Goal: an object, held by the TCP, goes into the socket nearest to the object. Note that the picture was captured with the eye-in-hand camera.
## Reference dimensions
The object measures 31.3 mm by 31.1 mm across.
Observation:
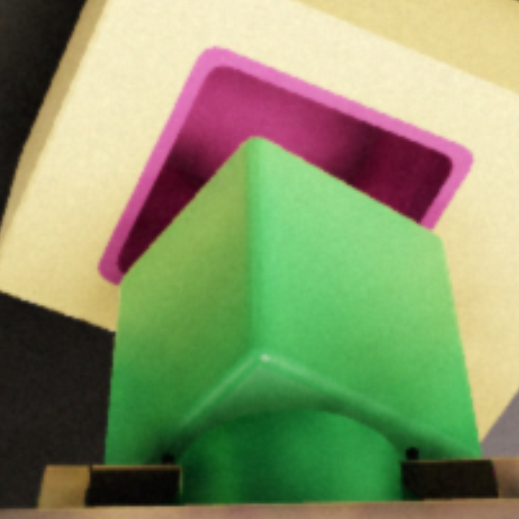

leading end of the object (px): [280, 259]
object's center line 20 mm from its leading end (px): [284, 375]
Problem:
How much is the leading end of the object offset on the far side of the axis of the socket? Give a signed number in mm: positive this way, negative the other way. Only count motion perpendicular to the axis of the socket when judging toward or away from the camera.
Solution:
3
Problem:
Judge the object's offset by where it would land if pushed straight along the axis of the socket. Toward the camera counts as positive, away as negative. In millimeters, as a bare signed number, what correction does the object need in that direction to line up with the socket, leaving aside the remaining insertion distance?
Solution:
3
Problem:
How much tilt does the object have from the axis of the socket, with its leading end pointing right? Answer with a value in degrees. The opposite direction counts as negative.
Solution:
0
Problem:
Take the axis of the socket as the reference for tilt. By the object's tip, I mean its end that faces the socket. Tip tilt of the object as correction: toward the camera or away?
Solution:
As correction, the tip should be tilted 9° away from the camera.
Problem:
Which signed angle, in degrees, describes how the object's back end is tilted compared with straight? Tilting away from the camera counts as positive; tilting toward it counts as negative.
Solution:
+9°
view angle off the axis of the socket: 33°
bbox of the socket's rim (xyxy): [111, 59, 459, 353]
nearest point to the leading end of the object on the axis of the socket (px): [281, 240]
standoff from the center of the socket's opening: 6 mm
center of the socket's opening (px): [280, 216]
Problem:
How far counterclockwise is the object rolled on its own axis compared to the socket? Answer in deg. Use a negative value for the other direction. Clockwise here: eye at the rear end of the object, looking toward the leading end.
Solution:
-11
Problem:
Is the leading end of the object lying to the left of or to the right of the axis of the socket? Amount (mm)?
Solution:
0 mm
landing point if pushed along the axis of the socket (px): [279, 234]
